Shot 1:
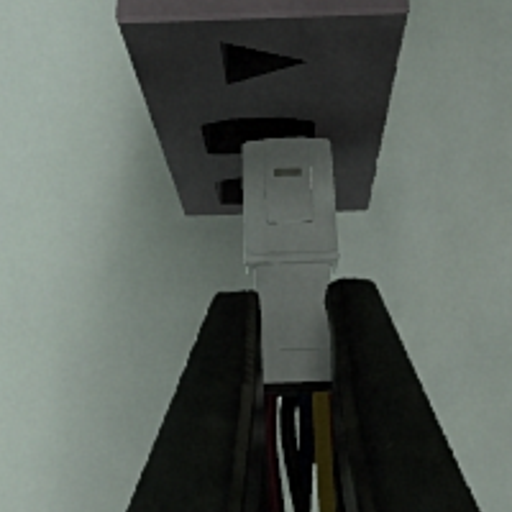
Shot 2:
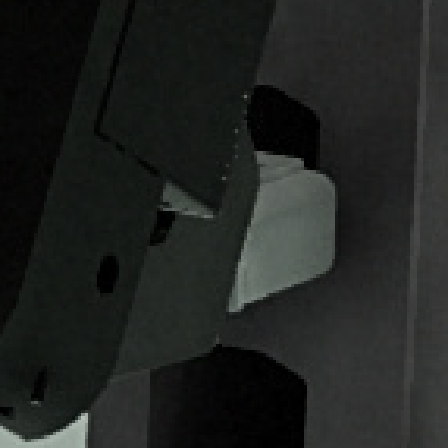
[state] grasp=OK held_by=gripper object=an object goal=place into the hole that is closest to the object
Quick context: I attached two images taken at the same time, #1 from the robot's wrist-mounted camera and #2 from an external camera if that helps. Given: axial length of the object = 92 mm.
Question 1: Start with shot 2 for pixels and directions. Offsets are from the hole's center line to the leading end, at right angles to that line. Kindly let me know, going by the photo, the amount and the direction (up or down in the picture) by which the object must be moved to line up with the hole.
Up, 4.4 mm
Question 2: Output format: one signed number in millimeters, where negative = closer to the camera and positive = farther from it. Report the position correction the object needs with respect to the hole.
1.7
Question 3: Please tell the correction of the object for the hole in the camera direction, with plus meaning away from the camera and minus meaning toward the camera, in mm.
+1.7 mm
